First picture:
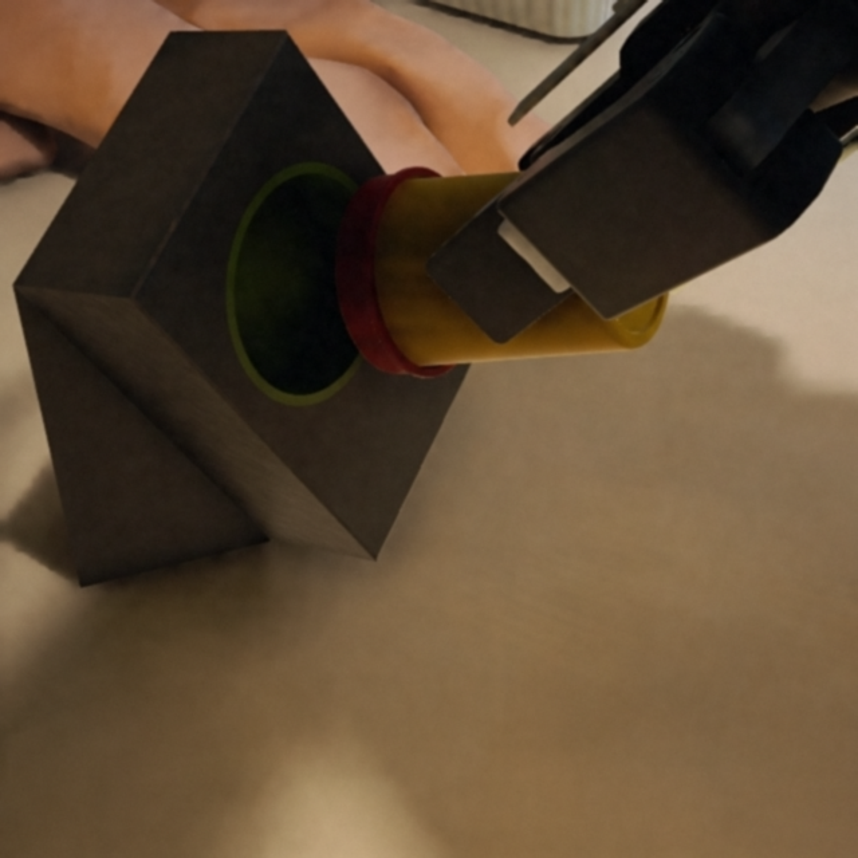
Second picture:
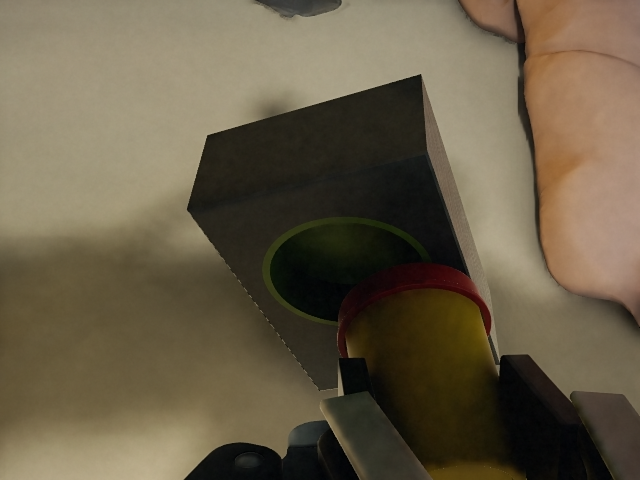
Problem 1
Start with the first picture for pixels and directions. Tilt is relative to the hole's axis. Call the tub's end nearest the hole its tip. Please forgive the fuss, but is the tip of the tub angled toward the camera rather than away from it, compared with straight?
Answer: Yes

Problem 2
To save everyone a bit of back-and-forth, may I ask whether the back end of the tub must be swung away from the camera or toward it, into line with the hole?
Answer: Toward

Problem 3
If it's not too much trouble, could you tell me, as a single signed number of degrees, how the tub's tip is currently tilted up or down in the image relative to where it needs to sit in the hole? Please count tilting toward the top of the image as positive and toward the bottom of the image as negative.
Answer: -8°

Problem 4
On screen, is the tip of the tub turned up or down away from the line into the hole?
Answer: down

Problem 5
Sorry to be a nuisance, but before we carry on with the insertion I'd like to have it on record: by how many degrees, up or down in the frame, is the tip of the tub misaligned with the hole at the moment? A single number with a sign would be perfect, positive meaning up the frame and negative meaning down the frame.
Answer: -8°

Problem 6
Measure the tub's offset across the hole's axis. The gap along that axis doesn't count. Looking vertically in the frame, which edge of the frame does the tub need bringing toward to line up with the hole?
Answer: The bottom edge

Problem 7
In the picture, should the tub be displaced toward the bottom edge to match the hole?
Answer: Yes

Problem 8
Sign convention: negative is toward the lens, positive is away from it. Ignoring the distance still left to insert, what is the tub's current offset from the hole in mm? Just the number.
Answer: 20.0

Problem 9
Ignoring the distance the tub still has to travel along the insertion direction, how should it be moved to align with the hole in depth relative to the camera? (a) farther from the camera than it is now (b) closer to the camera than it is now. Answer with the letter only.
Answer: b

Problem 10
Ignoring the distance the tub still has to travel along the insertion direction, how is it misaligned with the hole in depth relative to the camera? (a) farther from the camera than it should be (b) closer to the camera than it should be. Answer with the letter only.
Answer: a
